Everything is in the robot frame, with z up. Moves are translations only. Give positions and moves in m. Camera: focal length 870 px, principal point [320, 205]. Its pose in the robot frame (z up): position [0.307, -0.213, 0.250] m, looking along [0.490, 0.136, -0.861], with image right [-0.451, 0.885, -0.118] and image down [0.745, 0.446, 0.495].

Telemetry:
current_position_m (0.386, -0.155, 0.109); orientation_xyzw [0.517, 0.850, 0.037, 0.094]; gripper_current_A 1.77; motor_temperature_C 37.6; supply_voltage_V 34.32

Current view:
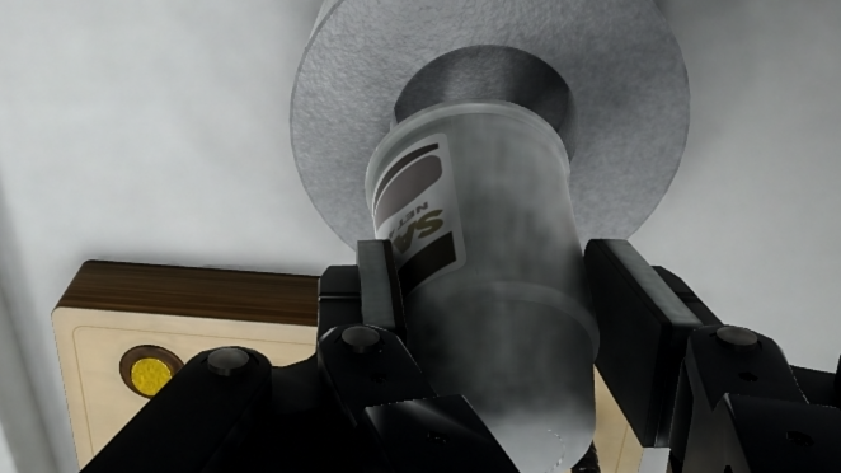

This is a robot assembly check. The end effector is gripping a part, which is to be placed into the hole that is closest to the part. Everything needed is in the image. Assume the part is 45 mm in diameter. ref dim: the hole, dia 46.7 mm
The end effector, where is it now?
(0.386, -0.155, 0.109)
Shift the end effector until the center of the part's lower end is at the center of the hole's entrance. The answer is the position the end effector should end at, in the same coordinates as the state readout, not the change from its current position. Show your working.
Now at (0.386, -0.155, 0.109)
Move by (-0.002, 0.005, -0.027)
x: 0.386 - 0.002 = 0.384
y: -0.155 + 0.005 = -0.150
z: 0.109 - 0.027 = 0.082
So: (0.384, -0.150, 0.082)
